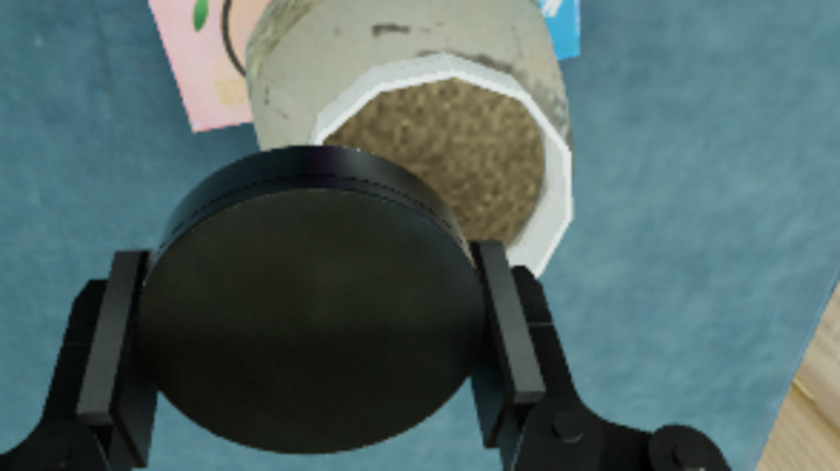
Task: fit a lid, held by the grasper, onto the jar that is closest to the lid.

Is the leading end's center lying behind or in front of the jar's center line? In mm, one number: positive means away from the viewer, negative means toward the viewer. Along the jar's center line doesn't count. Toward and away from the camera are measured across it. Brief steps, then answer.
Leading end at [314, 287], jar at [436, 210]
Gap along the axis ≈ 7.1 mm
Pushed straight on, it lands at [315, 269]
Its miss has a component of 47.3 px away from the viewer
Scale that way ≈ 4.1 px/mm
Offset = 47.3 / 4.1 = 11.5 mm
Answer: 11.5
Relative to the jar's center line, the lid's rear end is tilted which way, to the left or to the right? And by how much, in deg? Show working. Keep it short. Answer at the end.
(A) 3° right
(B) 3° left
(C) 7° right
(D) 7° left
Leading end at [314, 287]
10 mm back along its center line: [315, 318]
If it were straight, that would be at [312, 315]
The difference has a component of 2.4 px to the right
At about 5.11 px/mm, that's 2.4 / 5.11 = 0.5 mm
Its rear end leans asin(0.5 / 10) = 3° that way, so its leading end points to the left
Answer: A
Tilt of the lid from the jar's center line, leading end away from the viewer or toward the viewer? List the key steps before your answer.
If it were straight, the lid would be seen about 33° from end-on
It's seen about 37° from end-on
Its rear end leans 37 - 33 = 4° away from the viewer, so its leading end points toward the viewer
Answer: toward
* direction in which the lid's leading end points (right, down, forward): [-0.09, -0.55, 0.83]
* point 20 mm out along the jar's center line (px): [450, 259]
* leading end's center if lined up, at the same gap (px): [440, 226]
